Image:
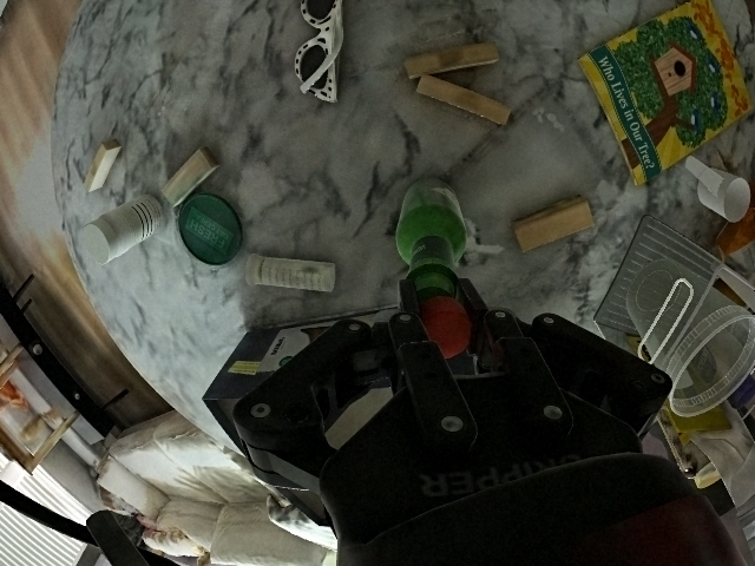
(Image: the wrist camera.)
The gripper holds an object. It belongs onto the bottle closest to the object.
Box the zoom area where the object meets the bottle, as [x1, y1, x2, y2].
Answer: [390, 270, 510, 390]
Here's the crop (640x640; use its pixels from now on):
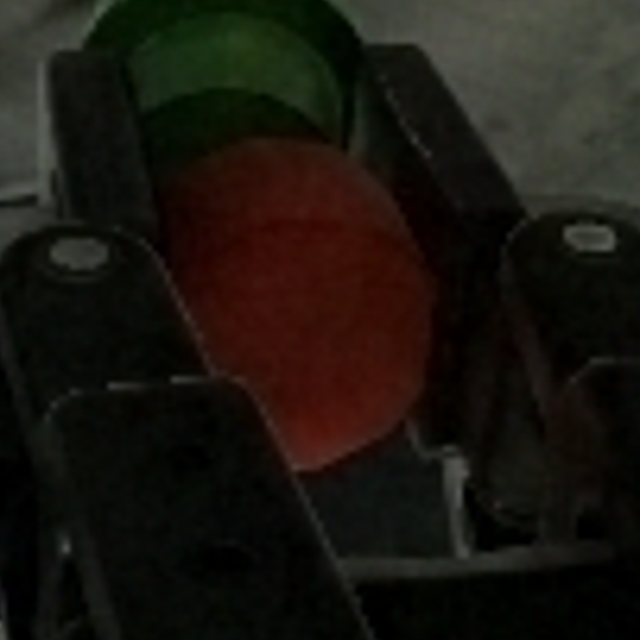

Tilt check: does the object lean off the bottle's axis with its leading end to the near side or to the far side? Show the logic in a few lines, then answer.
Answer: If it were straight, the object would be seen about 35° from end-on
It's seen about 30° from end-on
Its rear end leans 35 - 30 = 5° to the near side, so its leading end points to the far side
=> Far side

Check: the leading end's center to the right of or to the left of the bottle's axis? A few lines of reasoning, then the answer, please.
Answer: Leading end at (264, 263), bottle at (223, 194)
Gap along the axis ≈ 4.3 mm
Pushed straight on, it lands at (263, 234)
Its miss has a component of 40.1 px right
Scale that way ≈ 11.82 px/mm
Offset = 40.1 / 11.82 = 3.4 mm
=> Right

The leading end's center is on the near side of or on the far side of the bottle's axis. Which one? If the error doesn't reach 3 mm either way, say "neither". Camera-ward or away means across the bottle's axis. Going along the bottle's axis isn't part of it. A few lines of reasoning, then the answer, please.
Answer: Leading end at (264, 263), bottle at (223, 194)
Gap along the axis ≈ 4.3 mm
Pushed straight on, it lands at (263, 234)
Its miss has a component of 41.2 px to the far side
Scale that way ≈ 9.82 px/mm
Offset = 41.2 / 9.82 = 4.2 mm
=> Far side

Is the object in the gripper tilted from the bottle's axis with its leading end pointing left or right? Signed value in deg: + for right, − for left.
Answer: -10
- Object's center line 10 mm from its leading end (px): (286, 323)
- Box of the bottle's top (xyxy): [103, 90, 343, 292]
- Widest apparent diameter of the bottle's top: 241 px
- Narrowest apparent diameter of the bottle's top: 202 px
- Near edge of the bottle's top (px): (221, 87)
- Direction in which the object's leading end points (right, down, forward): [-0.02, -0.38, 0.92]
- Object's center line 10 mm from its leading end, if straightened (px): (264, 335)
